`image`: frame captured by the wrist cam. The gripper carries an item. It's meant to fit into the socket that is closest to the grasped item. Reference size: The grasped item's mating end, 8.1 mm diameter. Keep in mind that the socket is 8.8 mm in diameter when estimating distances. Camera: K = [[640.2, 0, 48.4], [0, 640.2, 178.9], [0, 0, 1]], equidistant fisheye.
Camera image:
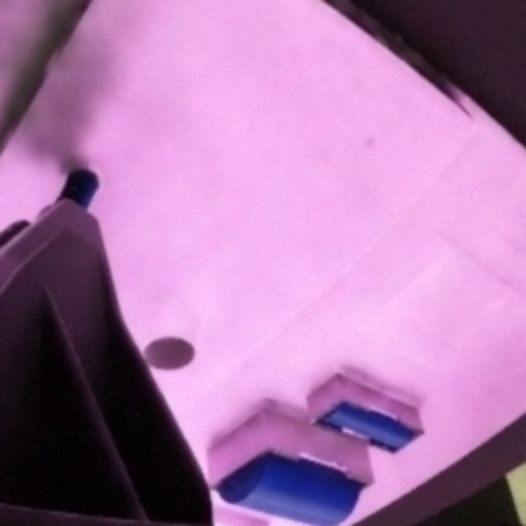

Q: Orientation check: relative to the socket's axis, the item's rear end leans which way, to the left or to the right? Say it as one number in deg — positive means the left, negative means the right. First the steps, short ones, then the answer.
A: Leading end at (82, 183)
10 mm back along its center line: (72, 203)
If it were straight, that would be at (79, 206)
The difference has a component of 6.7 px to the left
At about 3.93 px/mm, that's 6.7 / 3.93 = 1.7 mm
Its rear end leans asin(1.7 / 10) = 10° that way, so its leading end points to the right
Answer: 10
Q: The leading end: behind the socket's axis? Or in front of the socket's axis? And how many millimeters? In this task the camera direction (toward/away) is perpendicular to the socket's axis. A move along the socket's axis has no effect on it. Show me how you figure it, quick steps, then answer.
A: Leading end at (82, 183), socket at (82, 182)
Gap along the axis ≈ 0.9 mm
Pushed straight in, it lands at (82, 181)
Its miss has a component of 0.7 px toward the viewer
Scale that way ≈ 3.06 px/mm
Offset = 0.7 / 3.06 = 0.2 mm
Answer: 0.2 mm in front
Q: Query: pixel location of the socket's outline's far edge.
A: (80, 196)
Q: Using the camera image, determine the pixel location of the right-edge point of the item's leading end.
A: (97, 187)
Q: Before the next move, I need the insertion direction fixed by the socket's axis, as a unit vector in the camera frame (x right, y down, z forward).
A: [0.12, -0.56, 0.82]
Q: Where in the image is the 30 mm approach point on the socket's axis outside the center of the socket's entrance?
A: (72, 255)
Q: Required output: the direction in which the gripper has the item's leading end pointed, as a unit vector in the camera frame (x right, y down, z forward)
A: [0.29, -0.49, 0.83]
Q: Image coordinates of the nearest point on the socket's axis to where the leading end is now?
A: (82, 184)
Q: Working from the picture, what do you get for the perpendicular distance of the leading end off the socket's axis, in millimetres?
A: 0.2
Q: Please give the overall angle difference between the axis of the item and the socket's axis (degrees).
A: 10
